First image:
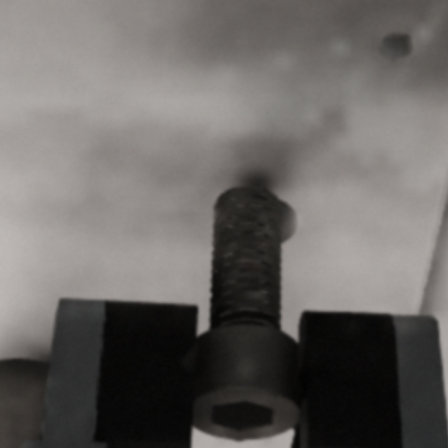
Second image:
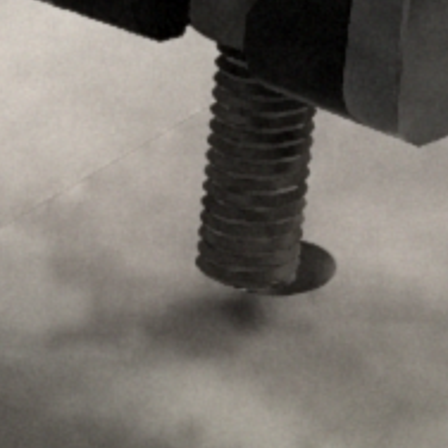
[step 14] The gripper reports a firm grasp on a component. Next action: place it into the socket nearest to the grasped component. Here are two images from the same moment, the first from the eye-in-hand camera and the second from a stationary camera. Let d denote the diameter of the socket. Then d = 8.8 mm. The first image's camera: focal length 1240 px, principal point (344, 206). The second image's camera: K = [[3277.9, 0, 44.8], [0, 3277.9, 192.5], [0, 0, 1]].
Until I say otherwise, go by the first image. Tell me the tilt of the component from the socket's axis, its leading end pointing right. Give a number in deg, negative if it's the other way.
+0.7
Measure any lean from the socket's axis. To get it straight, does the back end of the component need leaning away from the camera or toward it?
Toward the camera
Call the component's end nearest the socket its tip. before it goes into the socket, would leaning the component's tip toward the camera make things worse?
yes
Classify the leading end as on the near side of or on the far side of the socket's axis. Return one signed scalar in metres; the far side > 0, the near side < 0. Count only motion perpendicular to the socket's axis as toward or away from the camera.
-0.007
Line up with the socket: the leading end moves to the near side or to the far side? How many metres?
0.007 m to the far side
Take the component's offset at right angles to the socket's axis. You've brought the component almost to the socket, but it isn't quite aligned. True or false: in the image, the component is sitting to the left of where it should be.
True
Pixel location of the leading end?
(248, 203)
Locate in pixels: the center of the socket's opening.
(263, 223)
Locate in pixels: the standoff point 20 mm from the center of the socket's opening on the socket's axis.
(263, 345)
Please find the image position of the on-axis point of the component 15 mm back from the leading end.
(245, 310)
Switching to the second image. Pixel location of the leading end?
(246, 271)
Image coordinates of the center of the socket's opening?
(279, 266)
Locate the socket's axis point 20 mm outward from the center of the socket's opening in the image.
(275, 47)
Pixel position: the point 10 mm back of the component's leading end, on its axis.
(258, 153)
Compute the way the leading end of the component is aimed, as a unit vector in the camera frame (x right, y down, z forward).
[-0.07, 0.92, 0.38]
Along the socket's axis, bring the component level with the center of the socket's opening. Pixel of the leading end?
(247, 310)
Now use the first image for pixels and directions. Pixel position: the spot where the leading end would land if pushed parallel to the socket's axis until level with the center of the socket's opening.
(248, 183)
